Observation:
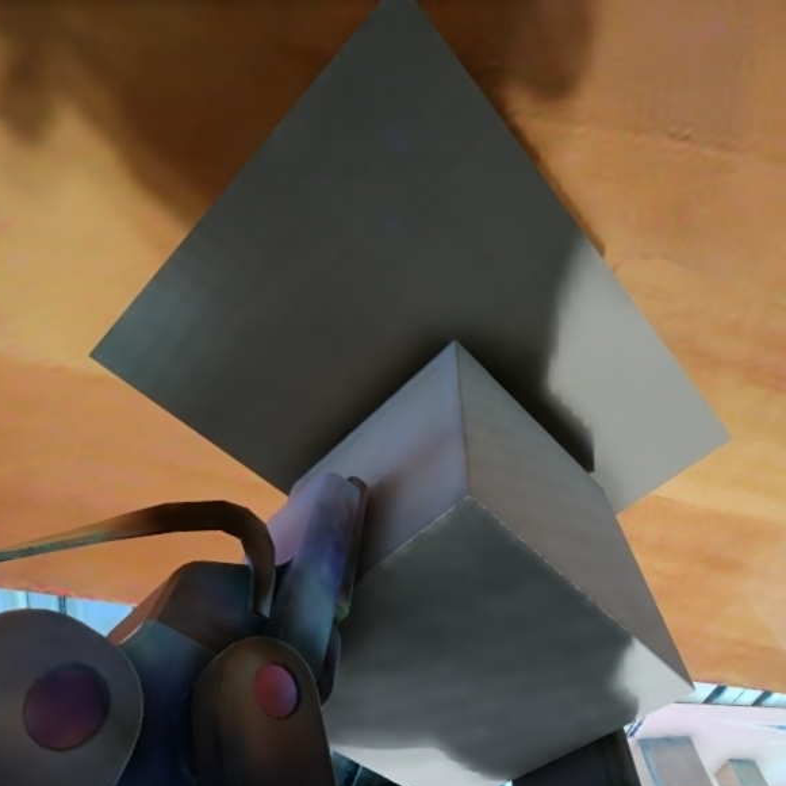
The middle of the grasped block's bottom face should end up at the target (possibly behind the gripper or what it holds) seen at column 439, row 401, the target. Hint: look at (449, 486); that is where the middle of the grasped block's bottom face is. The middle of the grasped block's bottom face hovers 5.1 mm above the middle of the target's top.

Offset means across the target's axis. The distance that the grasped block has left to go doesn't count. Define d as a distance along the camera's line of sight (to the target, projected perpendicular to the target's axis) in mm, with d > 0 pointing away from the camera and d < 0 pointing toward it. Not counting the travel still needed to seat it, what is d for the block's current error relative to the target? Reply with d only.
23.2
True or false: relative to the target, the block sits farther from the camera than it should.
True
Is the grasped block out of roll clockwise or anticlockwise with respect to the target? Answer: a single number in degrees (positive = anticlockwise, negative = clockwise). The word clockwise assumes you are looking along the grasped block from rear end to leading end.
1.3
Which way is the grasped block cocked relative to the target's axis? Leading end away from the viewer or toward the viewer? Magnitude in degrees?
away, 1.4°
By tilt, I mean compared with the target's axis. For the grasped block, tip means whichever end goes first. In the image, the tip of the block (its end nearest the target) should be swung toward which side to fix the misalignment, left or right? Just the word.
left
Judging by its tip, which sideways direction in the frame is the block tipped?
Right
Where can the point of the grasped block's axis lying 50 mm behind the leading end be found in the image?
(455, 647)
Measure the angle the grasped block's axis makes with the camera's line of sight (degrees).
36.3°
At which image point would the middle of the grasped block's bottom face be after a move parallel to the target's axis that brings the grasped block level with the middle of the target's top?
(447, 475)
